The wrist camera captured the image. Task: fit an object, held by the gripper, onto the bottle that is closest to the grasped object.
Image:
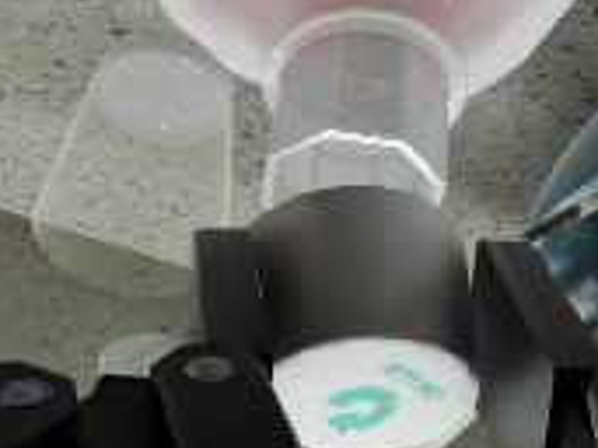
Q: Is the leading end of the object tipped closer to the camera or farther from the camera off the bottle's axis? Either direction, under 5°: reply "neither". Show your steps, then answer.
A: Leading end at (346, 258)
20 mm back along its center line: (358, 379)
If it were straight, that would be at (335, 380)
The difference has a component of 1.8 px closer to the camera
At about 3.97 px/mm, that's 1.8 / 3.97 = 0.5 mm
Its tail end leans asin(0.5 / 20) = 1° that way, so its leading end points farther from the camera
Answer: neither
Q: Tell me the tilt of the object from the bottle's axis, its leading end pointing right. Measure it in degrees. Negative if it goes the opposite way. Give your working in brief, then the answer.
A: Leading end at (346, 258)
20 mm back along its center line: (358, 379)
If it were straight, that would be at (335, 380)
The difference has a component of 23.2 px right
At about 7.68 px/mm, that's 23.2 / 7.68 = 3.0 mm
Its tail end leans asin(3.0 / 20) = 9° that way, so its leading end points left
Answer: -9
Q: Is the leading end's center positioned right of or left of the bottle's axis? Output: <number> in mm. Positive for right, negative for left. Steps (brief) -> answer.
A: Leading end at (346, 258), bottle at (350, 193)
Gap along the axis ≈ 11.9 mm
Pushed straight on, it lands at (352, 194)
Its miss has a component of 2.2 px right
Scale that way ≈ 6.81 px/mm
Offset = 2.2 / 6.81 = 0.3 mm
Answer: 0.3
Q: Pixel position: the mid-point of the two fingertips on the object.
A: (353, 298)
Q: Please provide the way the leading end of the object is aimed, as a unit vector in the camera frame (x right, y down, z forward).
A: [0.02, -0.74, 0.67]
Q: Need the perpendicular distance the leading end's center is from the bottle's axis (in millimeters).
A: 0.4
